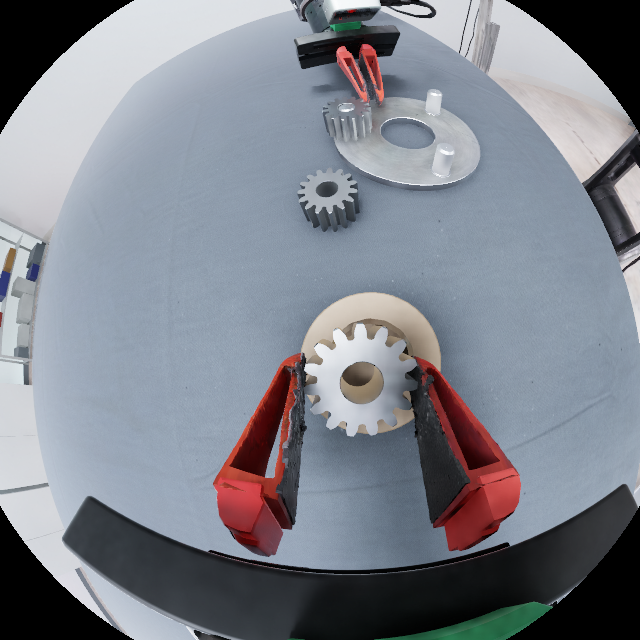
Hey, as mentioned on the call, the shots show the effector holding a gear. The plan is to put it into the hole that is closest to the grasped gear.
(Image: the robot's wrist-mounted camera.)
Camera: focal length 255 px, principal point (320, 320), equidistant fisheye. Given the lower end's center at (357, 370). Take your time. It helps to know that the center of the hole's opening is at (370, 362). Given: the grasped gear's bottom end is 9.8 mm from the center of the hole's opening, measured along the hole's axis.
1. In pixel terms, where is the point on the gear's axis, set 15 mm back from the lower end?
(359, 377)
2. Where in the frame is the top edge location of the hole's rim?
(369, 318)
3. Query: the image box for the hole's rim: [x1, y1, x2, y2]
[326, 318, 414, 406]
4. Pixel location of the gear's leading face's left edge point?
(310, 371)
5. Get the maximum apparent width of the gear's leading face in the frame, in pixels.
93
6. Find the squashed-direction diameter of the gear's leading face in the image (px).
90
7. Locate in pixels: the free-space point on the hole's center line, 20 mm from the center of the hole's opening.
(371, 361)
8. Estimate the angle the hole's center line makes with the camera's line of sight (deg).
1
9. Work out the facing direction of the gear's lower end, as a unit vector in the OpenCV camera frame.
[0.09, 0.01, 1.00]
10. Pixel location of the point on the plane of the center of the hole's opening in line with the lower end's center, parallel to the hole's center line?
(358, 369)
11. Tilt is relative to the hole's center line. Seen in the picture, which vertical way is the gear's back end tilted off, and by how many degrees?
Down, 10°
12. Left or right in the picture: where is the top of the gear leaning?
Right
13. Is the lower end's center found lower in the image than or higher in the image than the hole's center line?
lower
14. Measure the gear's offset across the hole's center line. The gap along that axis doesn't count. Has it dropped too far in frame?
Yes
